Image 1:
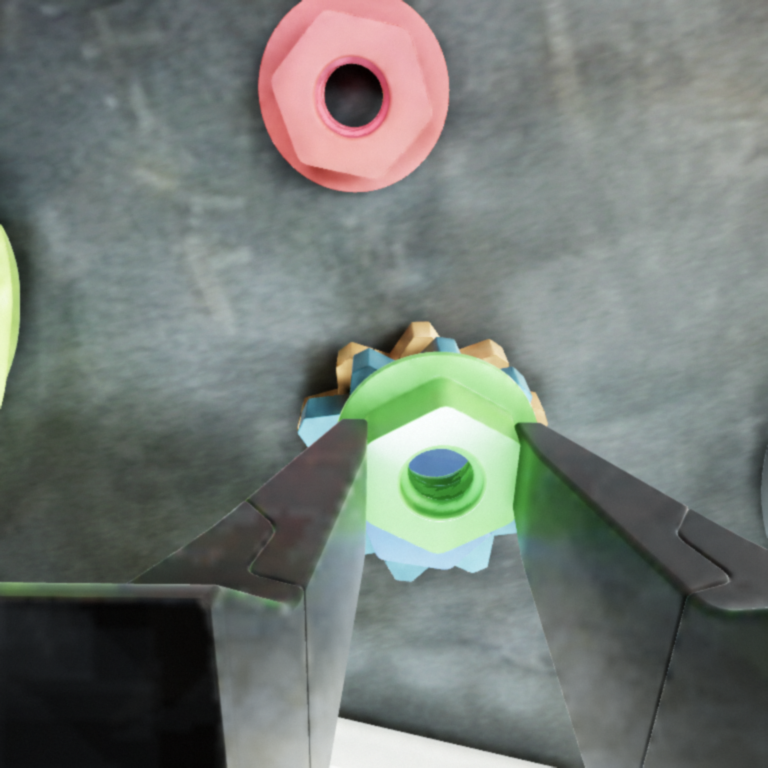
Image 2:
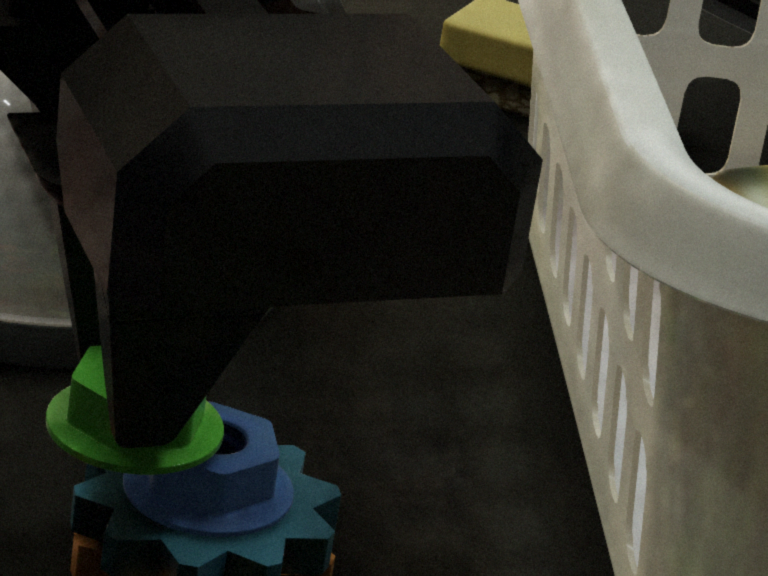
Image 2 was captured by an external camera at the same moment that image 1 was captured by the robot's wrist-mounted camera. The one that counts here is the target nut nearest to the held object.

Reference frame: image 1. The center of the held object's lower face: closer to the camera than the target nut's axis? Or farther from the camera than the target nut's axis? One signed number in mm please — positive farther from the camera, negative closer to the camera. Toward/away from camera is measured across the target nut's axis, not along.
-16.1
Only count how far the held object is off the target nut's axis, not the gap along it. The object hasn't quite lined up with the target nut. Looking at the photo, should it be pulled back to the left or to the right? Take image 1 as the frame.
It should be pulled back to the left.
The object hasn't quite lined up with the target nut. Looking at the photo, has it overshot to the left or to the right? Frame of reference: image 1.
It has overshot to the right.
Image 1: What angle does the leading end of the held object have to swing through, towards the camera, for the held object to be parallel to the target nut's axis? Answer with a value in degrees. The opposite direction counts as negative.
0
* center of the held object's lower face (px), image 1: (435, 443)
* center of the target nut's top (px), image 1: (428, 513)
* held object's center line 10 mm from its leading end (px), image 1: (440, 476)
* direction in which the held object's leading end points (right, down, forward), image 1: [-0.01, -0.43, 0.90]
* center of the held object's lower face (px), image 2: (134, 428)
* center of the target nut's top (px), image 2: (215, 436)
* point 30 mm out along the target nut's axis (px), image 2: (233, 301)
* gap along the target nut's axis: 2.7 mm
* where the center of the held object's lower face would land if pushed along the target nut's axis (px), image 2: (133, 440)
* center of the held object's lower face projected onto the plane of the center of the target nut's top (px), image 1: (434, 435)
